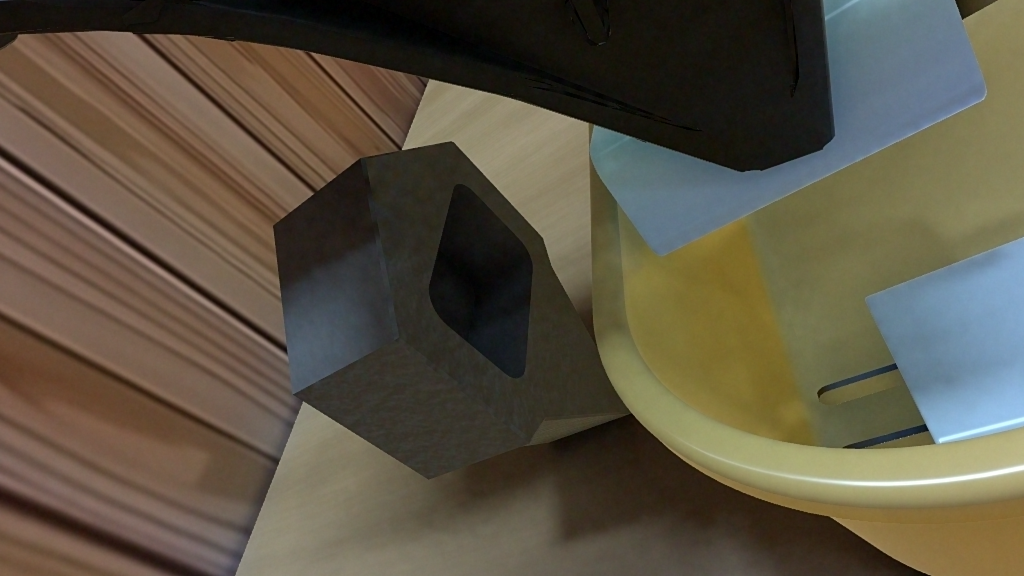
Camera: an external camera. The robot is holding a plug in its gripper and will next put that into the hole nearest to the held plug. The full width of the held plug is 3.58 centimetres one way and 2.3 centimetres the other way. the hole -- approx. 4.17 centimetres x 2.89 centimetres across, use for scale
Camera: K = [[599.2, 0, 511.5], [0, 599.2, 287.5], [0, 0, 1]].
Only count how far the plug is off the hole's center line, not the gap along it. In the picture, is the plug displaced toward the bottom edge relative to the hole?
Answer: No
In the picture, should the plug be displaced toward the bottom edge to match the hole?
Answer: Yes
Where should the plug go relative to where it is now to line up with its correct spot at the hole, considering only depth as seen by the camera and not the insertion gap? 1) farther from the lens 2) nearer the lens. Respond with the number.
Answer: 1
